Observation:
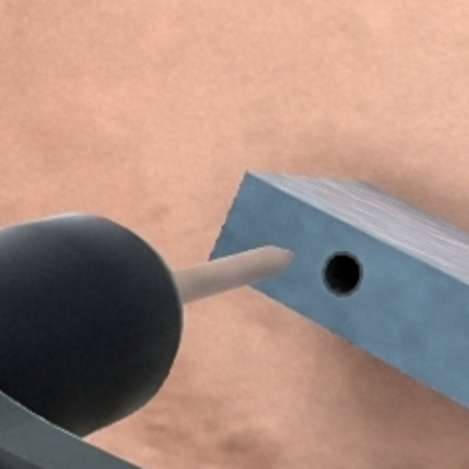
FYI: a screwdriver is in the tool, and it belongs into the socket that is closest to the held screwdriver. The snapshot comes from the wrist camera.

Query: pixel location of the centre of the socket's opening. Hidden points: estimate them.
[342, 273]
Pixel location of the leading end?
[290, 255]
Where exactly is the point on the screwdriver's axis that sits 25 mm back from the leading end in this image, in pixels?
[218, 279]
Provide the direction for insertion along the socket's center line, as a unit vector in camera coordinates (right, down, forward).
[0.56, 0.06, 0.82]
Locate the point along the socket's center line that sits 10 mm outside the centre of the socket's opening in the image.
[312, 274]
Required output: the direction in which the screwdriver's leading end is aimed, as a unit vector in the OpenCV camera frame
[0.49, -0.04, 0.87]
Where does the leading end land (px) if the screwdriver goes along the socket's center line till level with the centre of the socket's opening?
[331, 254]
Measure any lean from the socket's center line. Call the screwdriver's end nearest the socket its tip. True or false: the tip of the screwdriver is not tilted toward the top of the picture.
False
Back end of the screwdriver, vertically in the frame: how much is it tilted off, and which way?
6.4°, down
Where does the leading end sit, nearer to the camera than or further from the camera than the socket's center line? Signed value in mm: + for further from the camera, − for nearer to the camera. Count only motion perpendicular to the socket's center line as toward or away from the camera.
1.5
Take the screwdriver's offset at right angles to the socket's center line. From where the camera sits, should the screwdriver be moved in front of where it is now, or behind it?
in front
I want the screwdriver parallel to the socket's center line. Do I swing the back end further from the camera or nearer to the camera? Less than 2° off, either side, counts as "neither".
further
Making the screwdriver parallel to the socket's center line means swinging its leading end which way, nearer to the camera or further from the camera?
nearer
